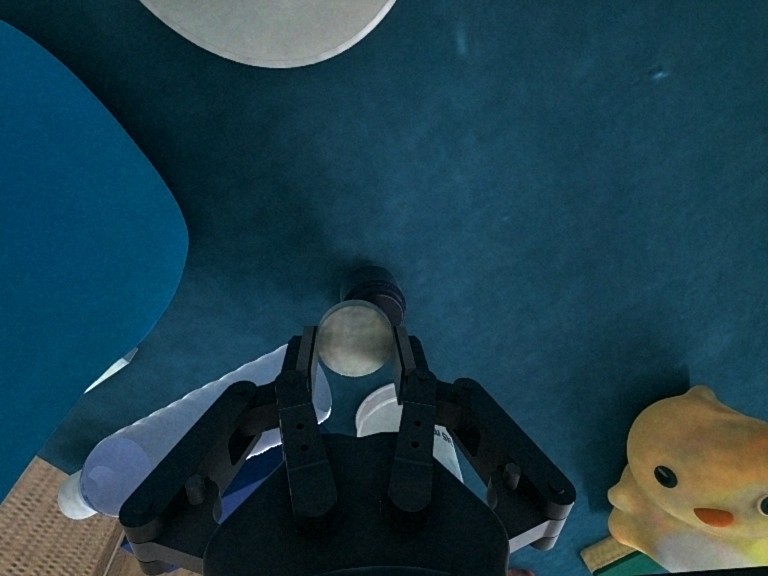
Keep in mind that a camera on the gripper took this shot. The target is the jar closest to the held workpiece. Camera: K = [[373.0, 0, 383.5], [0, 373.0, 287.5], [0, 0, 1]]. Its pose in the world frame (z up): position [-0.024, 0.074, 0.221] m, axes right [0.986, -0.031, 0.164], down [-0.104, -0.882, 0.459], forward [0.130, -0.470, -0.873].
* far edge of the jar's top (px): (381, 341)
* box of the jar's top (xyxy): [348, 293, 404, 342]
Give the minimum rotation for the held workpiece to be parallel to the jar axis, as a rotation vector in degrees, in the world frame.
[12, 4, 0]
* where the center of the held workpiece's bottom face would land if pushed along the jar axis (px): (351, 316)
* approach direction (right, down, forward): [-0.16, -0.46, 0.87]
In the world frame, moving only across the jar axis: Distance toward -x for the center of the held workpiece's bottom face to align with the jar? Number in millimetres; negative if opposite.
-14.6
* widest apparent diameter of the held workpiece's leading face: 74 px
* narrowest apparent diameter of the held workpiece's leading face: 68 px
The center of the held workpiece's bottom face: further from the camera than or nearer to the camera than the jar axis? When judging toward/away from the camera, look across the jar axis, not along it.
nearer
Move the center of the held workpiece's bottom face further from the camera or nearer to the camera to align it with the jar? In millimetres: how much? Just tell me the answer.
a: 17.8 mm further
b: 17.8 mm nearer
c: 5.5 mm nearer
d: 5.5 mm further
d
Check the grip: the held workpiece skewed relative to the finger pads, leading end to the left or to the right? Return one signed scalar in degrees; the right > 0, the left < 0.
0
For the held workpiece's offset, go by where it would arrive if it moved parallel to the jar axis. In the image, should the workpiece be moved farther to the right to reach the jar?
Yes
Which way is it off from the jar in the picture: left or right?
Left
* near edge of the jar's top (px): (371, 293)
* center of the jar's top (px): (376, 318)
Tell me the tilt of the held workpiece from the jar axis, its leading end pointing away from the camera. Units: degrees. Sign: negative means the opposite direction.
12
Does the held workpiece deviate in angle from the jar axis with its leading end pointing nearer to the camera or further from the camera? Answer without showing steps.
further
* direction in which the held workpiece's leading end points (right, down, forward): [-0.09, -0.27, 0.96]
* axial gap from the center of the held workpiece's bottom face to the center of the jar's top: 18.8 mm
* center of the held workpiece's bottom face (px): (355, 334)
